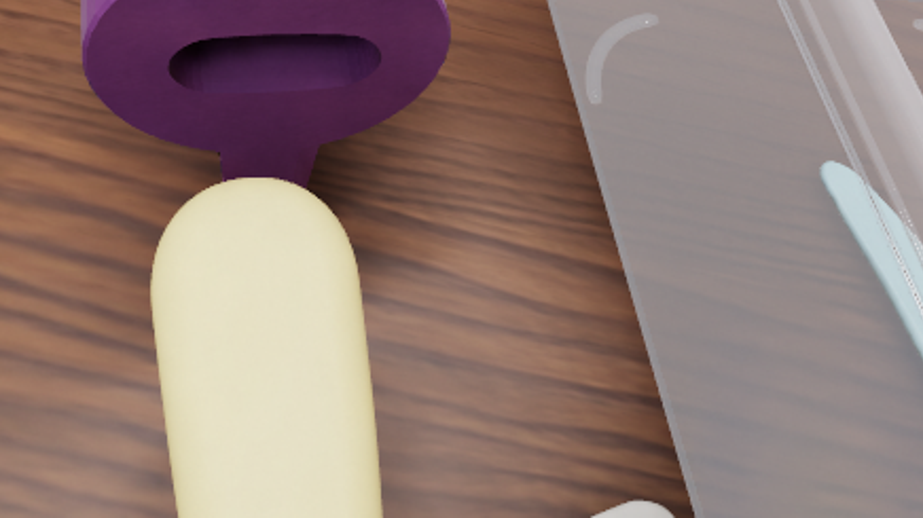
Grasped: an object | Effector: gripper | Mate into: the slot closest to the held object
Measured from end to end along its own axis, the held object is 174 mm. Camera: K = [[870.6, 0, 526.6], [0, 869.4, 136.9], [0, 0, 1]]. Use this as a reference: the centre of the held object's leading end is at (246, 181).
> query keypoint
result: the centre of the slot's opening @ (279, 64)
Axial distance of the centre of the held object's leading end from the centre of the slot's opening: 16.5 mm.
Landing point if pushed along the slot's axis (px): (233, 69)
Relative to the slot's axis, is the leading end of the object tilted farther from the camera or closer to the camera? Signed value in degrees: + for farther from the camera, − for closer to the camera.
-1
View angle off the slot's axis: 54 deg
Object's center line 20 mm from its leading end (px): (265, 342)
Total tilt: 1 deg
